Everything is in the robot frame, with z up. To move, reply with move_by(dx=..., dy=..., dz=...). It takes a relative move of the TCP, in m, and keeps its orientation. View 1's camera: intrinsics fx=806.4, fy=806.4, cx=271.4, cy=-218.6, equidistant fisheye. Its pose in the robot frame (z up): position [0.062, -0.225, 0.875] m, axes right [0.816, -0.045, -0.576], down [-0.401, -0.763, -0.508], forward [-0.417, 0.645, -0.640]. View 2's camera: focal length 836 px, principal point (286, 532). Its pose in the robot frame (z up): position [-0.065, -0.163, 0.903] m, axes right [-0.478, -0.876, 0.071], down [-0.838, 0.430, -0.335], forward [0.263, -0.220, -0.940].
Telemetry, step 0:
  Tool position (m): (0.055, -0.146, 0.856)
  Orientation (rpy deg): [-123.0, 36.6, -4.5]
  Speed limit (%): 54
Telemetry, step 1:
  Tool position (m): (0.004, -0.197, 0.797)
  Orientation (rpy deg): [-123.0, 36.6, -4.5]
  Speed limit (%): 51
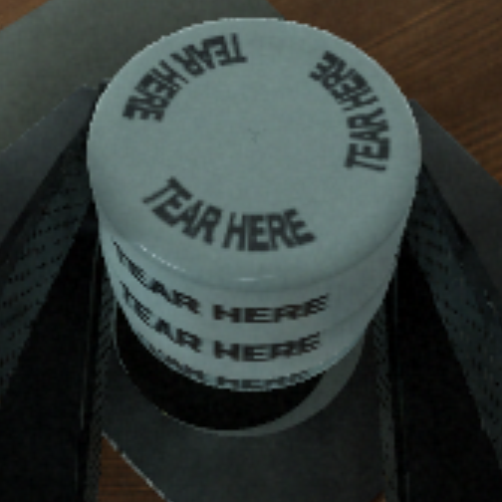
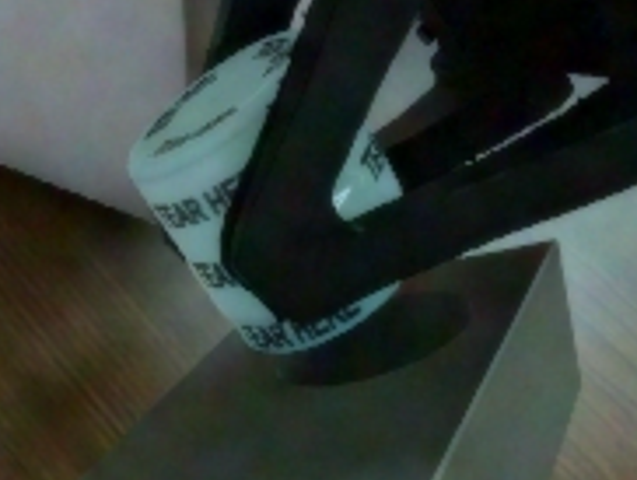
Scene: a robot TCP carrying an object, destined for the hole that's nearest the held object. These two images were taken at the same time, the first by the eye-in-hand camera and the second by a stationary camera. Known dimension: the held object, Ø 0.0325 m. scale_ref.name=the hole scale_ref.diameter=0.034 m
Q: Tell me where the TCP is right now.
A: (0.004, -0.197, 0.797)
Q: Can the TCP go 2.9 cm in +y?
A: move_by(dx=0.000, dy=0.029, dz=0.000)
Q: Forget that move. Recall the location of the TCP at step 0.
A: (0.055, -0.146, 0.856)
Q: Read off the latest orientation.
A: [-123.0, 36.6, -4.5]
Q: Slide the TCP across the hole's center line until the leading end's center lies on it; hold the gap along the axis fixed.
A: move_by(dx=0.000, dy=-0.004, dz=0.000)
